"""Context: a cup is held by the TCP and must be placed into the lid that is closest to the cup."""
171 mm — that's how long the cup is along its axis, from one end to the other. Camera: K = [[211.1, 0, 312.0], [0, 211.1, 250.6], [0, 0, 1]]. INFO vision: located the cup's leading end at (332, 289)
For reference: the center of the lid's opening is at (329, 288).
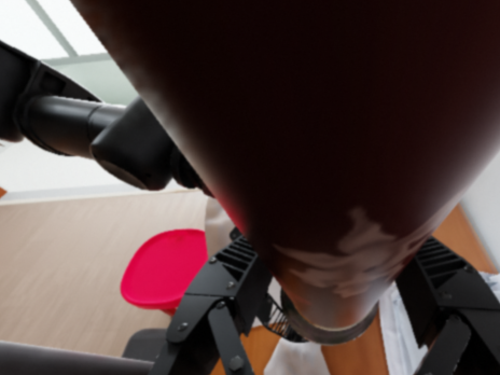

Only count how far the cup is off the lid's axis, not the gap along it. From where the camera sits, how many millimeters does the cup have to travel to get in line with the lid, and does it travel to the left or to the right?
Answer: 3.1 mm, to the left
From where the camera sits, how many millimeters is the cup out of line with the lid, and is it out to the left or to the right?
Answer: 3.1 mm, to the right
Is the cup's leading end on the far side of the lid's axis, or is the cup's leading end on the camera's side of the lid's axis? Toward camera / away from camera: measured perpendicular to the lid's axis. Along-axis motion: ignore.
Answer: camera's side
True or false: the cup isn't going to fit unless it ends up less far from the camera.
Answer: False
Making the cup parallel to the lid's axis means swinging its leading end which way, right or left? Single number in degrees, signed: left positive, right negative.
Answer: 0
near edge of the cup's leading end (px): (333, 331)
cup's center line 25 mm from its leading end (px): (333, 276)
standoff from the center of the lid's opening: 18.3 mm
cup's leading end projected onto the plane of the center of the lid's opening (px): (332, 297)
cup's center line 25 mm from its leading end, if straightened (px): (333, 275)
